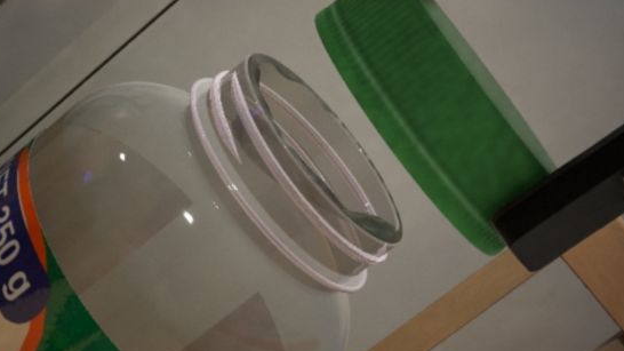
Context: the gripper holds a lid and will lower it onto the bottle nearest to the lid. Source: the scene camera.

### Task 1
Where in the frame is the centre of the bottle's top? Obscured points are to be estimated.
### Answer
(327, 146)
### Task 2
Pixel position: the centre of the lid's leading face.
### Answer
(405, 134)
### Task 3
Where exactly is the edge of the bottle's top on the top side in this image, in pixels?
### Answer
(252, 51)
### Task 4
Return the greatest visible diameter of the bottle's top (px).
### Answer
240
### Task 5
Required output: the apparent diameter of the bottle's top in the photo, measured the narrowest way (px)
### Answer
60
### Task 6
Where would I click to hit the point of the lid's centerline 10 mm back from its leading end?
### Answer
(446, 104)
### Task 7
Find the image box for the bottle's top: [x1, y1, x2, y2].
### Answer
[246, 53, 403, 243]
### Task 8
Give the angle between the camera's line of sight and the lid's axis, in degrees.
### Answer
82.7
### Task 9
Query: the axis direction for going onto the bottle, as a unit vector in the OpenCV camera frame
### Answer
[-0.75, 0.59, 0.29]
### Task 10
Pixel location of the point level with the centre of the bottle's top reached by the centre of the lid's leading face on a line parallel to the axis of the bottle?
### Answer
(347, 179)
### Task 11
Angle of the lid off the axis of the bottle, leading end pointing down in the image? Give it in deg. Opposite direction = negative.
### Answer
-1.6
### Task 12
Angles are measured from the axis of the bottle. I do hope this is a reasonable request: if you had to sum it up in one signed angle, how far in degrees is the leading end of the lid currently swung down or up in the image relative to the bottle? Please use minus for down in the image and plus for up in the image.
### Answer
+1.6°
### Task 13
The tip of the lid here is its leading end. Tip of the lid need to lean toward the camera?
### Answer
No
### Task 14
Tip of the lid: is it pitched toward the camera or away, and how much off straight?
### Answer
Toward, 4.3°
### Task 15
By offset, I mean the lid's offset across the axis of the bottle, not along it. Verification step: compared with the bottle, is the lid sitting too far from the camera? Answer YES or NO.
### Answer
NO
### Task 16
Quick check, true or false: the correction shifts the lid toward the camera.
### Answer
False
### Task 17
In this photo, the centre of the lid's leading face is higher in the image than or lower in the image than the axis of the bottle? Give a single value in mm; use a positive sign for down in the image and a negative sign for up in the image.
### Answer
7.7
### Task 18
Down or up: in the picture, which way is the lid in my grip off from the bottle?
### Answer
down
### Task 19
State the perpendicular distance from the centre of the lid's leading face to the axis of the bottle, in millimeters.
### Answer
8.6
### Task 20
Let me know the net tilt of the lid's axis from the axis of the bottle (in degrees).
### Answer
4.6
